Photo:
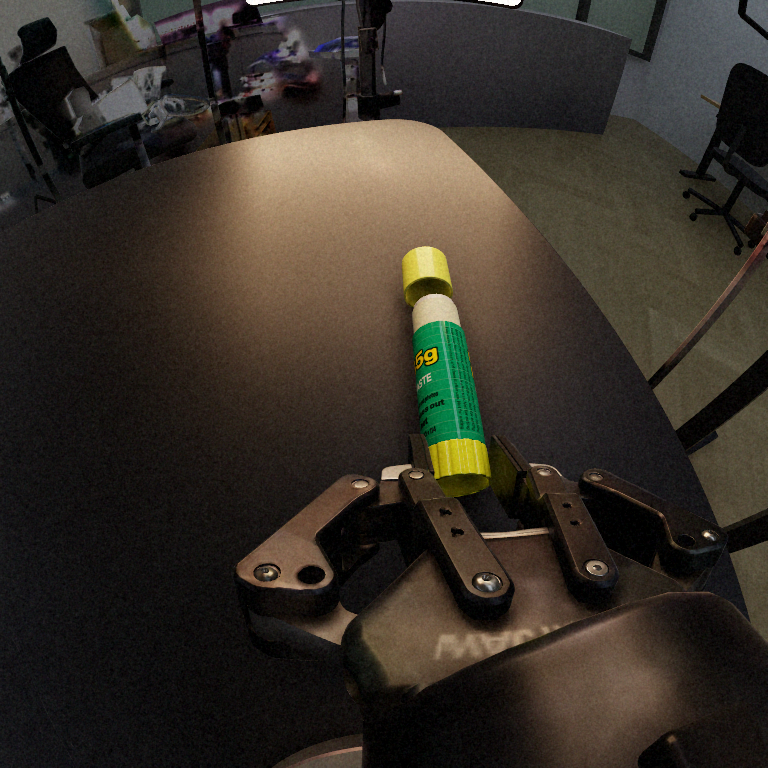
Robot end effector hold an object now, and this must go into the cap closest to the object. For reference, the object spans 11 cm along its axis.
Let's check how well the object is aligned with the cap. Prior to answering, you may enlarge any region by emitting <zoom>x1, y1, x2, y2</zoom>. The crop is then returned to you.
<zoom>340, 280, 560, 500</zoom>
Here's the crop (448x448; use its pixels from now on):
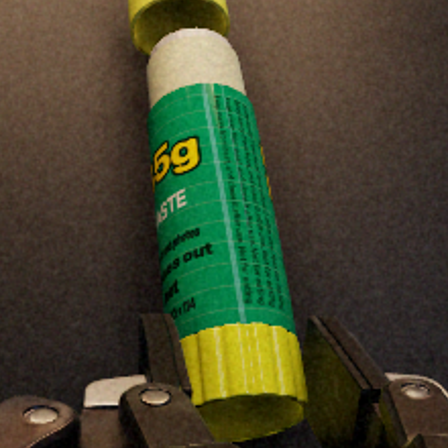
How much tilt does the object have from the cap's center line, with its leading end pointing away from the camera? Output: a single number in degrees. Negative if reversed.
3
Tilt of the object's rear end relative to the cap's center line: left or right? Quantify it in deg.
Right, 1°
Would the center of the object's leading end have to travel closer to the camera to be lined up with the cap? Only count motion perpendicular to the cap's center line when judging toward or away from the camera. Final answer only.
Yes
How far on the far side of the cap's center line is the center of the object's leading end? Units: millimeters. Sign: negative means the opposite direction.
2
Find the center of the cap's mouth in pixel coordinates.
(180,30)
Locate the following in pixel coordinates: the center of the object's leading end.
(191,58)
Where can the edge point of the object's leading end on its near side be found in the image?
(187,27)
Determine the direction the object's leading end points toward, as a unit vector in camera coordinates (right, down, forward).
[-0.03, -0.82, 0.58]
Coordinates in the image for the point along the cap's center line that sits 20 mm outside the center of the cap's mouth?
(186,80)
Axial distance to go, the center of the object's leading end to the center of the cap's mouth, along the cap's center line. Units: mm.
10 mm
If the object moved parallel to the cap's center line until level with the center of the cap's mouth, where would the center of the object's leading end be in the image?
(187,34)
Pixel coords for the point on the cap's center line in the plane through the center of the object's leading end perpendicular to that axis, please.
(183,54)
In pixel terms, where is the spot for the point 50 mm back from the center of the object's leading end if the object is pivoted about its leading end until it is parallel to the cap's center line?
(209,202)
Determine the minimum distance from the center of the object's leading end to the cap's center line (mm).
3 mm
